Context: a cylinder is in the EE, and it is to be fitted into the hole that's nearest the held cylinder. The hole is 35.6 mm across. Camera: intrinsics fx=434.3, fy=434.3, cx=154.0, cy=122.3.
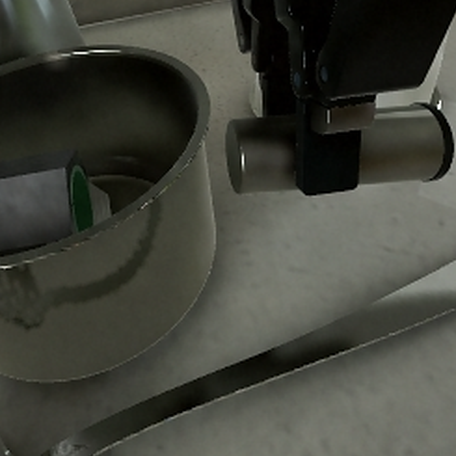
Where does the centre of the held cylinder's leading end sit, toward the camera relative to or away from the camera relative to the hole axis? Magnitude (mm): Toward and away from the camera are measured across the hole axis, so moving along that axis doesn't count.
Unclear from this view: somewhere between 28 mm toward and 12 mm toward. I'd look again from closer, or from another side.
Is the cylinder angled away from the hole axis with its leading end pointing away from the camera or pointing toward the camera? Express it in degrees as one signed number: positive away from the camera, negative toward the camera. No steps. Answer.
-4
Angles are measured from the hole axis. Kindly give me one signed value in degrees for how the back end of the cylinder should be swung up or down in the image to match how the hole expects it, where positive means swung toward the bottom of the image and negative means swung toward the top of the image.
-5°
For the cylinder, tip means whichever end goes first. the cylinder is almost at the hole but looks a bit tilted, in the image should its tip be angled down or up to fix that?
its tip should be angled down.
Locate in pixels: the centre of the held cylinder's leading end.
[232, 157]
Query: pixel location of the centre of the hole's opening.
[83, 207]
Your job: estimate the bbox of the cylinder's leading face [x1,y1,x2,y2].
[224, 119, 241, 195]
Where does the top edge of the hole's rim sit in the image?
[77, 170]
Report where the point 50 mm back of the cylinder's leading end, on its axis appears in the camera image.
[352, 147]
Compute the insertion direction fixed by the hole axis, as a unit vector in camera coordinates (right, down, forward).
[-0.98, 0.18, 0.04]
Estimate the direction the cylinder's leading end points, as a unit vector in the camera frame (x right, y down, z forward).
[-1.00, 0.08, -0.02]
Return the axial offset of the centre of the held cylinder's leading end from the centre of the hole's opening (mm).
70 mm
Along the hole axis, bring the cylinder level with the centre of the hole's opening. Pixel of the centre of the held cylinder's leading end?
[66, 186]
